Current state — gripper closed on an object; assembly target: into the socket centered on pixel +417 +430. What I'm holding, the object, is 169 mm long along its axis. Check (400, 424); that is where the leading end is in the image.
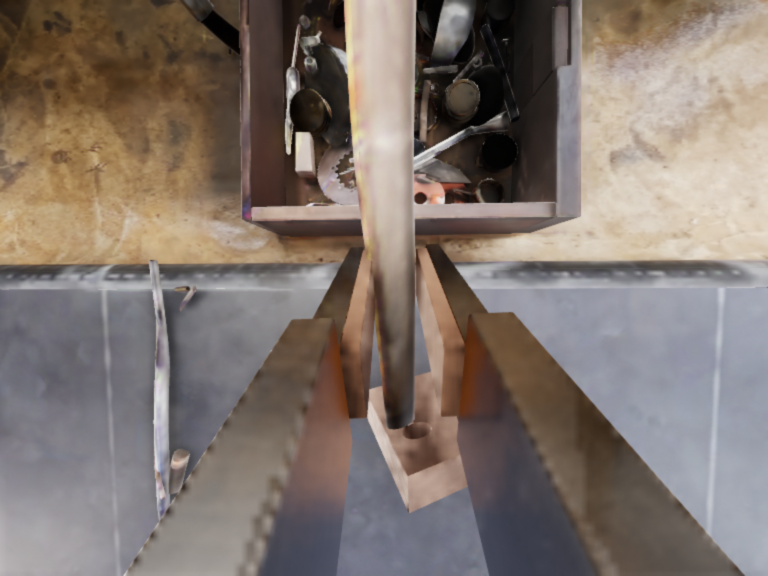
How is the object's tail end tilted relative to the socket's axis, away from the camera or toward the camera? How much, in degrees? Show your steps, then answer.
If it were straight, the object would be seen about 45° from end-on
It's seen about 42° from end-on
Its tail end leans 45 - 42 = 3° toward the camera, so its leading end points away from the camera
Answer: Toward, 3°
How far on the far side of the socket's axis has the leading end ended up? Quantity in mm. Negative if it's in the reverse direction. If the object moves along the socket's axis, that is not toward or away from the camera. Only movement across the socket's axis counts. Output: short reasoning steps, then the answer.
Leading end at (400, 424), socket at (417, 430)
Gap along the axis ≈ 18.8 mm
Pushed straight in, it lands at (402, 462)
Its miss has a component of 32.5 px toward the camera
Scale that way ≈ 2.07 px/mm
Offset = 32.5 / 2.07 = 15.7 mm
Answer: -15.7
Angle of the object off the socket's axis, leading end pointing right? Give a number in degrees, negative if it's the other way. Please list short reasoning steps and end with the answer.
Leading end at (400, 424)
50 mm back along its center line: (396, 300)
If it were straight, that would be at (395, 295)
The difference has a component of 1.4 px right
At about 3.32 px/mm, that's 1.4 / 3.32 = 0.4 mm
Its tail end leans asin(0.4 / 50) = 0° that way
Answer: 0
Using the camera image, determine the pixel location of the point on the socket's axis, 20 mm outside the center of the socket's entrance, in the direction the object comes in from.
(416, 392)
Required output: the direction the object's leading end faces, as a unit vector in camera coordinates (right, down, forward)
[0.05, 0.92, 0.39]
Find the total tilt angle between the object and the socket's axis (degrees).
4°
